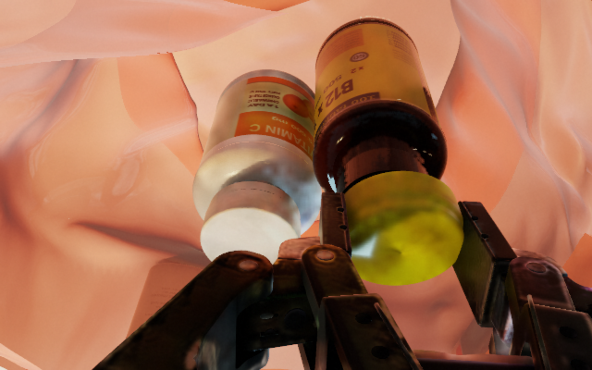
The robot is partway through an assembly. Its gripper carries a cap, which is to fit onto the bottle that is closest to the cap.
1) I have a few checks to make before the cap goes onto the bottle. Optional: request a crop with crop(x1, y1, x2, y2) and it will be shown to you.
crop(250, 110, 490, 350)
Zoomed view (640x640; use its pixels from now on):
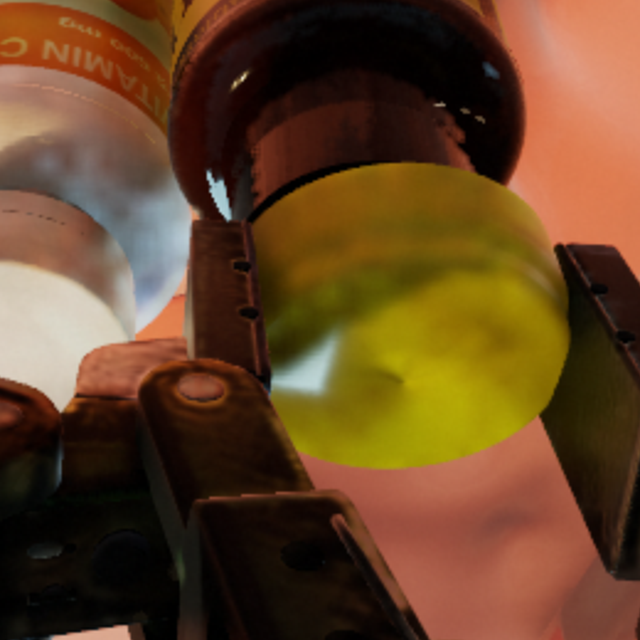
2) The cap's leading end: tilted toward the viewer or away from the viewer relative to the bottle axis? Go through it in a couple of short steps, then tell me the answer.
If it were straight, the cap would be seen about 43° from end-on
It's seen about 48° from end-on
Its back end leans 48 - 43 = 5° away from the viewer, so its leading end points toward the viewer
Final answer: Toward
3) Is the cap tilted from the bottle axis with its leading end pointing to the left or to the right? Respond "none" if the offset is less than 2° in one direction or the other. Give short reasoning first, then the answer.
Leading end at [388, 282]
10 mm back along its center line: [397, 345]
If it were straight, that would be at [396, 341]
The difference has a component of 0.2 px to the right
At about 8.6 px/mm, that's 0.2 / 8.6 = 0.0 mm
Its back end leans asin(0.0 / 10) = 0° that way
Final answer: none
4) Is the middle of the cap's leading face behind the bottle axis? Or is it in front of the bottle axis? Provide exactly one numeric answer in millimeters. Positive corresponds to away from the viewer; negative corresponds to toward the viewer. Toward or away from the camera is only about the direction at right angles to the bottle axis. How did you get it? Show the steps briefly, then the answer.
Leading end at [388, 282], bottle at [362, 264]
Gap along the axis ≈ 3.2 mm
Pushed straight on, it lands at [385, 265]
Its miss has a component of 4.3 px away from the viewer
Scale that way ≈ 5.91 px/mm
Offset = 4.3 / 5.91 = 0.7 mm
Final answer: 0.7
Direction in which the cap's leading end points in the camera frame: [0.03, -0.69, 0.72]
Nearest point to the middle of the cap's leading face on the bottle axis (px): [364, 281]
